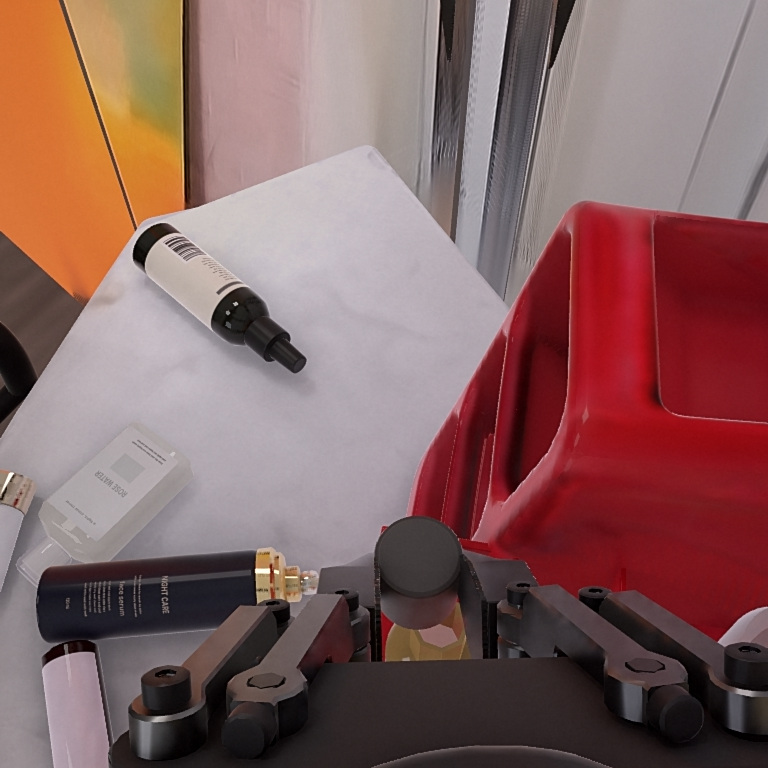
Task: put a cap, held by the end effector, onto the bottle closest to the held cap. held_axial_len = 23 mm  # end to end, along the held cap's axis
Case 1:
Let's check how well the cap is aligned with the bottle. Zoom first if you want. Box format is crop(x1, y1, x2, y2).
crop(280, 490, 510, 720)
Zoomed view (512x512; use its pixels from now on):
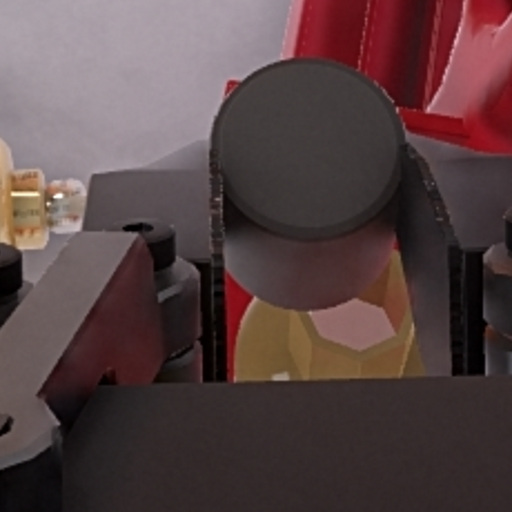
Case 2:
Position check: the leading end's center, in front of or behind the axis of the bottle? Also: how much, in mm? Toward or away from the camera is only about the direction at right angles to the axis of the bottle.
In front, 4.4 mm
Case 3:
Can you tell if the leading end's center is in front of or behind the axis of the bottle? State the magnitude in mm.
In front, 4.4 mm
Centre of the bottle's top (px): [355, 297]
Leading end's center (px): [304, 224]
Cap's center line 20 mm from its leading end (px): [308, 154]
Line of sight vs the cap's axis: 22 degrees
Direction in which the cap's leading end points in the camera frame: [0.01, 0.58, 0.82]
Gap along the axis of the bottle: 34.7 mm
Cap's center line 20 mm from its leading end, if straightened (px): [308, 155]
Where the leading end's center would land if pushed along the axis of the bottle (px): [297, 323]
